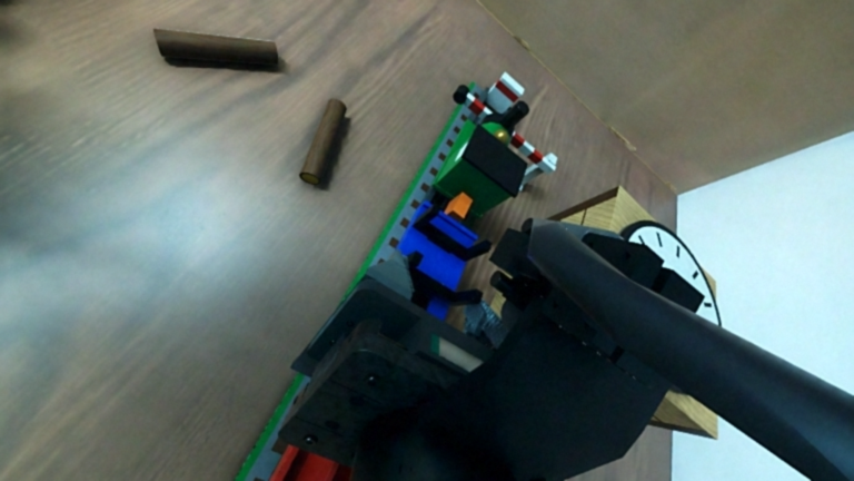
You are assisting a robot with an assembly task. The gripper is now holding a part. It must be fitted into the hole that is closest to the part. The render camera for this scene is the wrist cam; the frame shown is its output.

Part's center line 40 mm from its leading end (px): (446, 278)
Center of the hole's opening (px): (415, 297)

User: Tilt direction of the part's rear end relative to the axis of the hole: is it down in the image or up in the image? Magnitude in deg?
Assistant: Down, 3°

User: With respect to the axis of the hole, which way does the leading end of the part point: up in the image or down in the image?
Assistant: Up

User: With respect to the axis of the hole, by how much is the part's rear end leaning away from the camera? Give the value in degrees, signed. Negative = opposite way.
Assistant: -1

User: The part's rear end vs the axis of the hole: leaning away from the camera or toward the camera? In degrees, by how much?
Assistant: Toward, 1°
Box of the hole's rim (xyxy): [400, 284, 430, 310]

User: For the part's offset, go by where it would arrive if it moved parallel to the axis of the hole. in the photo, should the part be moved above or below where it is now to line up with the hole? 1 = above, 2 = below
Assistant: 2

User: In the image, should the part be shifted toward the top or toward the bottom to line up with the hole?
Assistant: Toward the bottom

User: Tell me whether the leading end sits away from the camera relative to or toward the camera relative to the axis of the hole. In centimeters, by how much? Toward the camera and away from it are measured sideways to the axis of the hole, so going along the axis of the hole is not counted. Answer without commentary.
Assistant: Away, 0.54 cm

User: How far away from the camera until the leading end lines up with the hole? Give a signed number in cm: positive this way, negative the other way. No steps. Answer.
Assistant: -0.54
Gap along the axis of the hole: 0.18 cm
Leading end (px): (420, 285)
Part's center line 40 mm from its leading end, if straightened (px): (446, 275)
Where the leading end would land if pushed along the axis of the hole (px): (418, 285)
